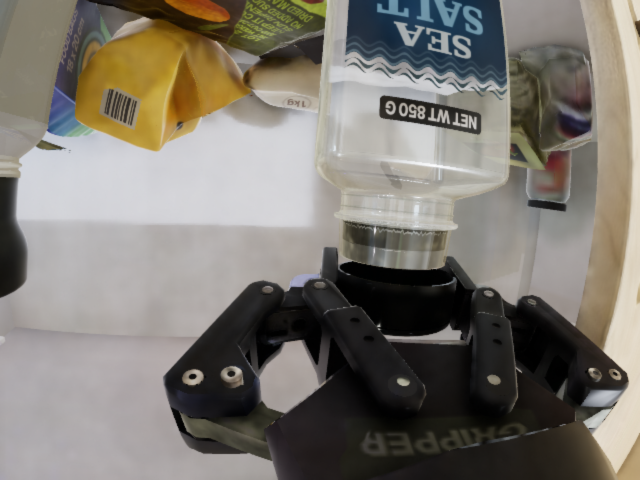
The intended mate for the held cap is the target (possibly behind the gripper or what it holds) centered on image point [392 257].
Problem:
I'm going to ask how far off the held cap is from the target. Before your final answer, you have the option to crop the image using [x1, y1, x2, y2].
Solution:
[260, 190, 500, 430]
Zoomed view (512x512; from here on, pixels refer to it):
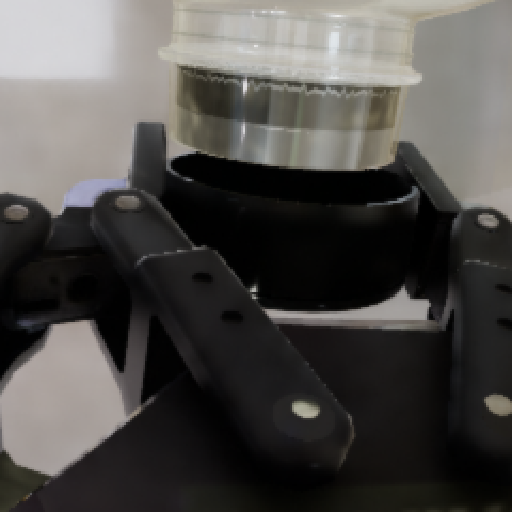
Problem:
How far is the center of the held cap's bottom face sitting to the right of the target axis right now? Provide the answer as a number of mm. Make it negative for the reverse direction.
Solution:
3
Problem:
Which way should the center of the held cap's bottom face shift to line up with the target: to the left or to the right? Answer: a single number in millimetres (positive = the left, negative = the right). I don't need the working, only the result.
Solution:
3
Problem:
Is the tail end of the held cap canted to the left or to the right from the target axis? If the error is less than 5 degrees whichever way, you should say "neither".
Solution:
neither
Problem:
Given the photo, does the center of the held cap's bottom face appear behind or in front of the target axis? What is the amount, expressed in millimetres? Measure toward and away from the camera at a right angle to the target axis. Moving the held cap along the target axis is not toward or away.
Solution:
Hard to tell from this view: somewhere between 7 mm in front and 5 mm behind. A closer look or another angle would help.
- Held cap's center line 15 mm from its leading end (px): [283, 241]
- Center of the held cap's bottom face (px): [291, 173]
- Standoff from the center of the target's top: 5 mm
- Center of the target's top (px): [281, 144]
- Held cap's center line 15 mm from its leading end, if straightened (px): [282, 241]
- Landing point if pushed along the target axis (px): [294, 148]
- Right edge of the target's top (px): [394, 156]
